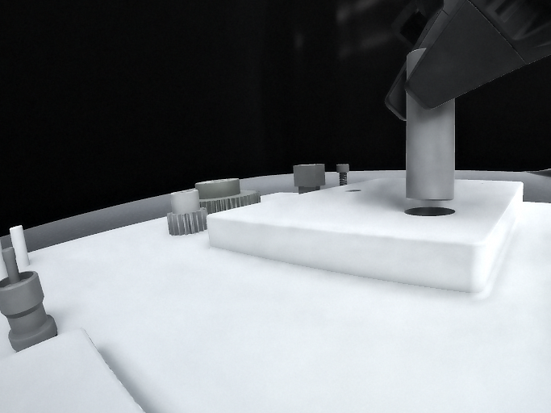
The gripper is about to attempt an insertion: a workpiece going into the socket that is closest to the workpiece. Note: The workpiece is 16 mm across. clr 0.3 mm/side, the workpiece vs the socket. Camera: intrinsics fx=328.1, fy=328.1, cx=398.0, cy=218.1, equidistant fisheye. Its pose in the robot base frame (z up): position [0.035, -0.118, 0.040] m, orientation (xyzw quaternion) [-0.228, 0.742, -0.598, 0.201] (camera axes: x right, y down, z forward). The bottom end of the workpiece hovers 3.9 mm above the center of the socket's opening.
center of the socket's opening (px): (429, 211)
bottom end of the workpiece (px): (429, 199)
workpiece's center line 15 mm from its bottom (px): (430, 153)
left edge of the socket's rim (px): (404, 211)
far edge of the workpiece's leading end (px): (429, 198)
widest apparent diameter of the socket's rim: 51 px
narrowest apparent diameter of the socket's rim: 9 px
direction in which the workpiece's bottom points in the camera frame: [-0.01, 0.99, 0.12]
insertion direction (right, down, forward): [0.03, 0.98, 0.20]
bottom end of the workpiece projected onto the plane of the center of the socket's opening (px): (430, 211)
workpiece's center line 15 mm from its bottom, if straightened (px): (429, 153)
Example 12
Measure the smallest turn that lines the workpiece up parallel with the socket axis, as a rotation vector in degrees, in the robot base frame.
[-5, -1, 0]
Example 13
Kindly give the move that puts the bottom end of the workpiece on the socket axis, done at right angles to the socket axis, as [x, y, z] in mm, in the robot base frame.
[0.2, 0.0, 0.0]
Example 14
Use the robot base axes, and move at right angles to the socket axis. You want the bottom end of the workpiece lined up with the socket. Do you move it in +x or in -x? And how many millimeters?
0.2 mm +x
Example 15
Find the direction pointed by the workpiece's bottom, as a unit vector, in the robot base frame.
[-0.02, 0.09, -1.00]
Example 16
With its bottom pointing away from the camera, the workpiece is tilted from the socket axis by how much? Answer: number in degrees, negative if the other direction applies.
-5
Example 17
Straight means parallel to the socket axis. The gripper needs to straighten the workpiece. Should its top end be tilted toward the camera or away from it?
toward
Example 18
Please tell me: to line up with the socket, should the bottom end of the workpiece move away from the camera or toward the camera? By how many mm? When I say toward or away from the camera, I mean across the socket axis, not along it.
0.1 mm away
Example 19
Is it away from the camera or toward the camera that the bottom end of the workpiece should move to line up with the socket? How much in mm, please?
0.1 mm away
